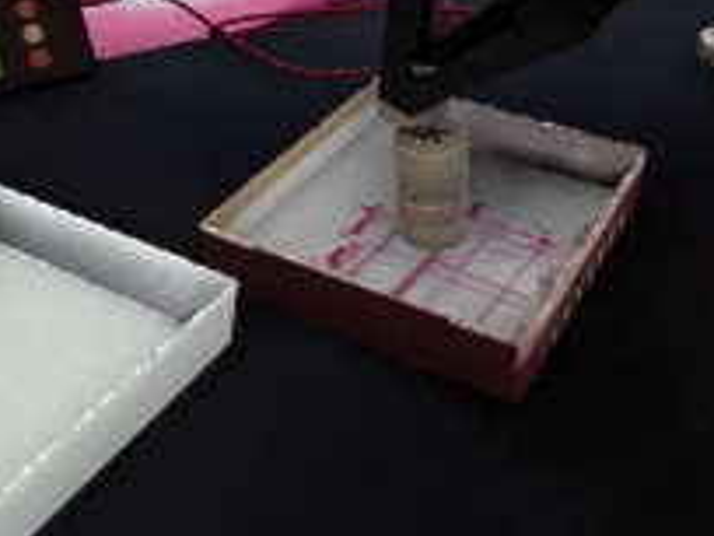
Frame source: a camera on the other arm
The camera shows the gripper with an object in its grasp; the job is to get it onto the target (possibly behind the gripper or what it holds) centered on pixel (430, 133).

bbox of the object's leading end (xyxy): [376, 89, 450, 127]
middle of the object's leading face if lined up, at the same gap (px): (430, 118)

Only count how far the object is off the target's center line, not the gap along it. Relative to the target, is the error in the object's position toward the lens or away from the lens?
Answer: Away from the lens
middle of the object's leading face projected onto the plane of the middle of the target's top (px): (413, 122)
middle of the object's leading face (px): (413, 107)

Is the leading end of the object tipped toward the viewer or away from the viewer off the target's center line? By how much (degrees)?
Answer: 0°
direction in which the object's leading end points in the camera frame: [-0.02, 0.84, 0.55]

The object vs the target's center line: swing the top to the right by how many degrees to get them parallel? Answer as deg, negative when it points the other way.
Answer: -1
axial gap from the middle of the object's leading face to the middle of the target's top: 6 mm

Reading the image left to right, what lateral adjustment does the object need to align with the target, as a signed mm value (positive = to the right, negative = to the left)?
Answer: +6 mm
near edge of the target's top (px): (430, 153)
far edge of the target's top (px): (430, 113)
